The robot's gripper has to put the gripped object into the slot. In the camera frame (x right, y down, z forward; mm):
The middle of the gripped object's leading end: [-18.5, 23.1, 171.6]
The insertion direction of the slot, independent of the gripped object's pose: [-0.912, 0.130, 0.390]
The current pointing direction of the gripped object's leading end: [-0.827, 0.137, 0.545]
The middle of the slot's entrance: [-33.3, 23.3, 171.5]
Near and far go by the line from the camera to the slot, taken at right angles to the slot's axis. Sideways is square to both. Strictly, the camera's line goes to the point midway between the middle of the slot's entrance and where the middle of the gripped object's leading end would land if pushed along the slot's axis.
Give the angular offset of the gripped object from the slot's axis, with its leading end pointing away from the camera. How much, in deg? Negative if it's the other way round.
10.2
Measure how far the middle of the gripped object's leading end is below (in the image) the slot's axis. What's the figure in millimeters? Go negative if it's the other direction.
1.2
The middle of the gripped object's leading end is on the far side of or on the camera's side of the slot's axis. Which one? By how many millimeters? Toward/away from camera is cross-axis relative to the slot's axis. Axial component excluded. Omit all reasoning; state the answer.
6.0 mm to the far side
